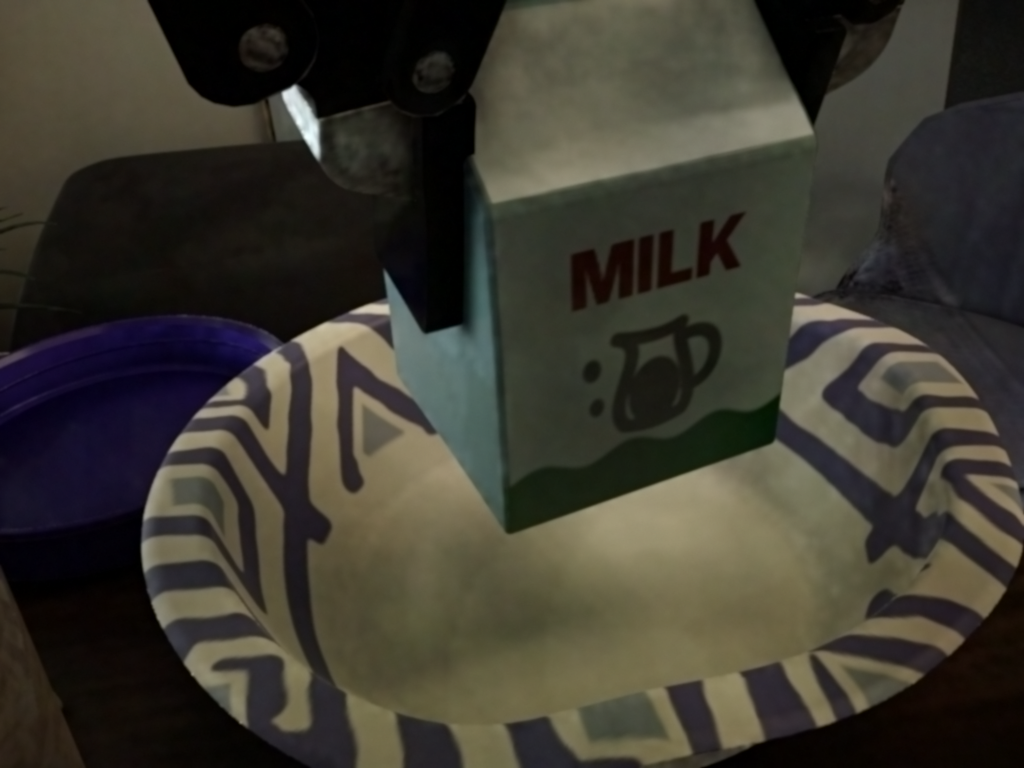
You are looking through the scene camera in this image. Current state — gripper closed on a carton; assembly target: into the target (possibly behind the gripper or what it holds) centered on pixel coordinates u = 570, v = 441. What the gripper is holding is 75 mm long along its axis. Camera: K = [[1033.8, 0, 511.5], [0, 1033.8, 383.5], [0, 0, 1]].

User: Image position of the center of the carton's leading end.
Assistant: (577, 412)
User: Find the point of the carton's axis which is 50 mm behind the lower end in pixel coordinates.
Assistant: (576, 147)
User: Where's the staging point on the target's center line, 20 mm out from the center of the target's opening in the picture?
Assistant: (564, 343)
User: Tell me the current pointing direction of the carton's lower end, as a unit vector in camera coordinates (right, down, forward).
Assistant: [0.04, 0.82, 0.57]
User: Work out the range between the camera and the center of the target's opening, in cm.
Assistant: 18.7 cm
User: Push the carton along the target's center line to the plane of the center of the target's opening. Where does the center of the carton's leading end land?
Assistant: (578, 434)
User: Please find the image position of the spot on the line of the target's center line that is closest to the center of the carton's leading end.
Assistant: (569, 419)
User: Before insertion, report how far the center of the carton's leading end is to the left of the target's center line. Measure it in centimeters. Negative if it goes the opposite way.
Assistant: -0.14
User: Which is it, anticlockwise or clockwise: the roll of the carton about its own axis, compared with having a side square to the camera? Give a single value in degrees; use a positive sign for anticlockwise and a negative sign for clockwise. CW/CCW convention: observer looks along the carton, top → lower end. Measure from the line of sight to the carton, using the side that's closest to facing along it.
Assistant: 28
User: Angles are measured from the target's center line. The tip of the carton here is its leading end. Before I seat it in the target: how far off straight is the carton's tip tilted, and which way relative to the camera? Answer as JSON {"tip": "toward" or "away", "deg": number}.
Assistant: {"tip": "away", "deg": 3}
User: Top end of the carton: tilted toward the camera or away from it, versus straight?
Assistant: Toward
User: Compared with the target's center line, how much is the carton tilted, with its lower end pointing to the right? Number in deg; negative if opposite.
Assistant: -3
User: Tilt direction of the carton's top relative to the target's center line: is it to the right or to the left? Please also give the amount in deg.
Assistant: right, 3°
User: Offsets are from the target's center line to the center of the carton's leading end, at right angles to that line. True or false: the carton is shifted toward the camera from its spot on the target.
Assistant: False
